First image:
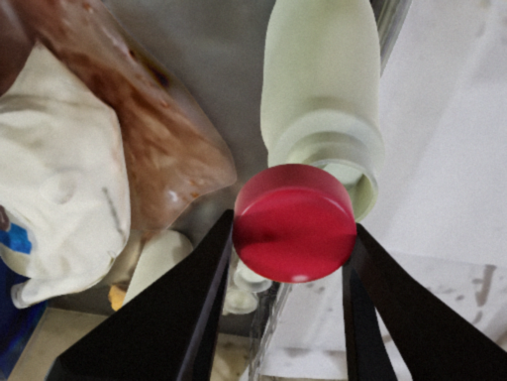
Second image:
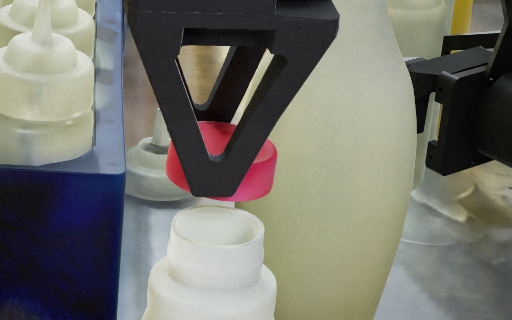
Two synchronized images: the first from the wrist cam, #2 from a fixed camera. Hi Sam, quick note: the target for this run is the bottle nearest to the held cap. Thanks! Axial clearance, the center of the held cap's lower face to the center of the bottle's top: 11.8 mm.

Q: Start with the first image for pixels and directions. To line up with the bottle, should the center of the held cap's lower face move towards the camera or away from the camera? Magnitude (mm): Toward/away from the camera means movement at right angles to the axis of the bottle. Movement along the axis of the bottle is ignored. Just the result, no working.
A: away, 4.3 mm
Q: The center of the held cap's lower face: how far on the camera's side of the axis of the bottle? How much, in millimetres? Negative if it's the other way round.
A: +4.3
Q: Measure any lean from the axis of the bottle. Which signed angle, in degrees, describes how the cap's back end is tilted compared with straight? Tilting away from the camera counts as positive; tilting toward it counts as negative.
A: -5°
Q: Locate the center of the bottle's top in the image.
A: (330, 197)
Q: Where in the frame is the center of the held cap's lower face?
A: (292, 213)
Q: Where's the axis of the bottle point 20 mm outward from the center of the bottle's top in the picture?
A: (336, 238)
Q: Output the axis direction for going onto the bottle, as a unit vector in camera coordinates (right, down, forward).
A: [0.06, -0.62, 0.78]
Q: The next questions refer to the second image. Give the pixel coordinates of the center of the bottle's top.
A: (218, 225)
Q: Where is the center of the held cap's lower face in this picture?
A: (218, 177)
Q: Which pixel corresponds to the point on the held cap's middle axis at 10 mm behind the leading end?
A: (223, 151)
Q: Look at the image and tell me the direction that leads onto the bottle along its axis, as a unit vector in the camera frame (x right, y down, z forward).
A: [-0.09, 0.90, 0.42]
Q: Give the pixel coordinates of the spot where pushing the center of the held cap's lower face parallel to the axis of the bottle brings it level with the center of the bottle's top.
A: (215, 207)
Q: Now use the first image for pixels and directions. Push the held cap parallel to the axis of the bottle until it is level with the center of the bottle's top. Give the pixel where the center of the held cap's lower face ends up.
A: (291, 191)
